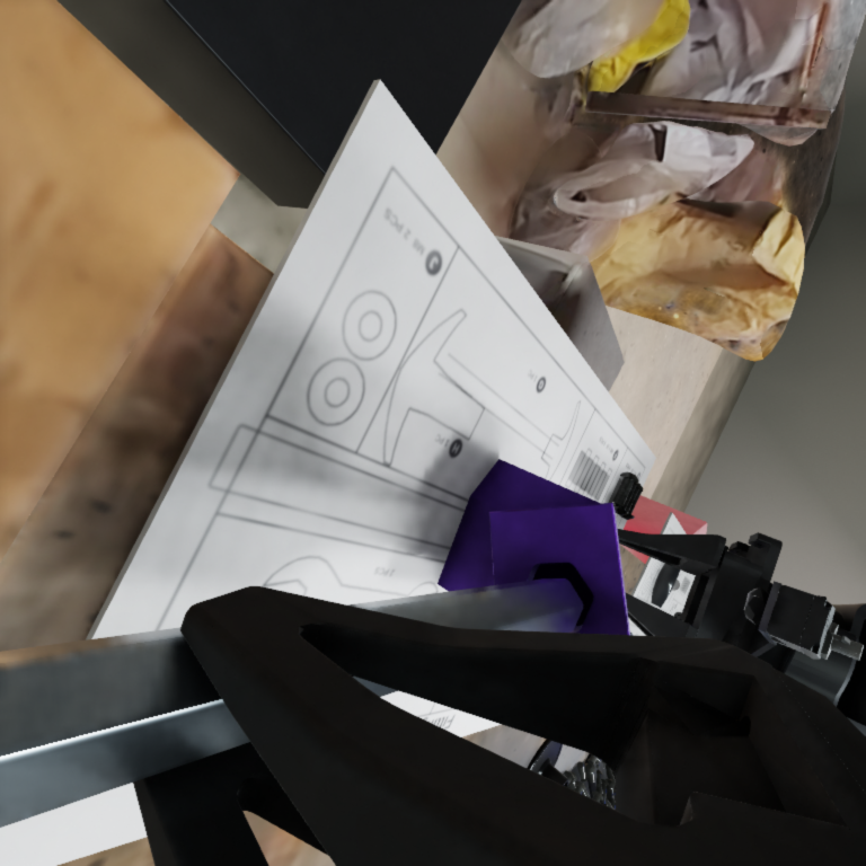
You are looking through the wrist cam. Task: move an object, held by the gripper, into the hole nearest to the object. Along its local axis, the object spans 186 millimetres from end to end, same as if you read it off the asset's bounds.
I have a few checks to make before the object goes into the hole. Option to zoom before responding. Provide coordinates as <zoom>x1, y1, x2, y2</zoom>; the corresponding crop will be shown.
<zoom>420, 540, 620, 740</zoom>
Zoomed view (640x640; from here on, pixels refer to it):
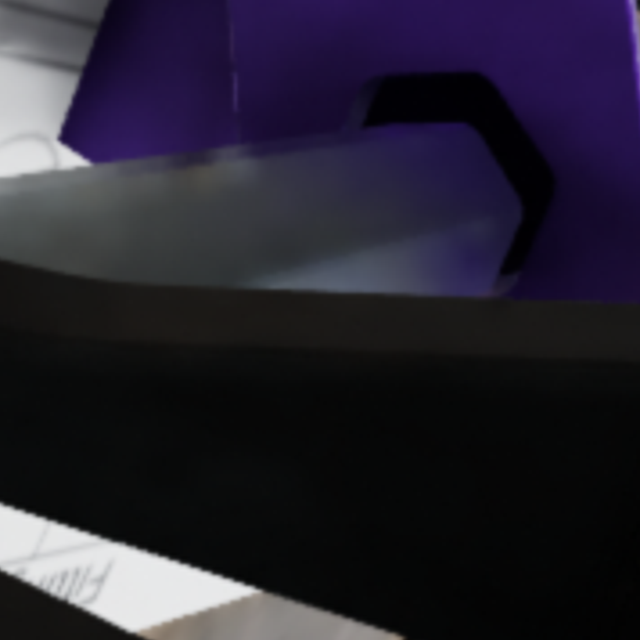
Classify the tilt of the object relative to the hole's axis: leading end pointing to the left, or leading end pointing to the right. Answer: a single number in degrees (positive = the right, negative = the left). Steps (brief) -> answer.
Leading end at (439,206)
50 mm back along its center line: (168,269)
If it were straight, that would be at (357,281)
The difference has a component of 195.5 px to the left
At about 12.9 px/mm, that's 195.5 / 12.9 = 15.2 mm
Its rear end leans asin(15.2 / 50) = 18° that way, so its leading end points to the right
=> 18
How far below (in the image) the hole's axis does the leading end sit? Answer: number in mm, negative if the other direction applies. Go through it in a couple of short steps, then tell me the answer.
Leading end at (439,206), hole at (435,183)
Gap along the axis ≈ 3.0 mm
Pushed straight in, it lands at (442,203)
Its miss has a component of 19.5 px toward the bottom of the picture
Scale that way ≈ 10.12 px/mm
Offset = 19.5 / 10.12 = 1.9 mm
=> 1.9
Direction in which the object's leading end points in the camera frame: [0.61, 0.16, 0.78]
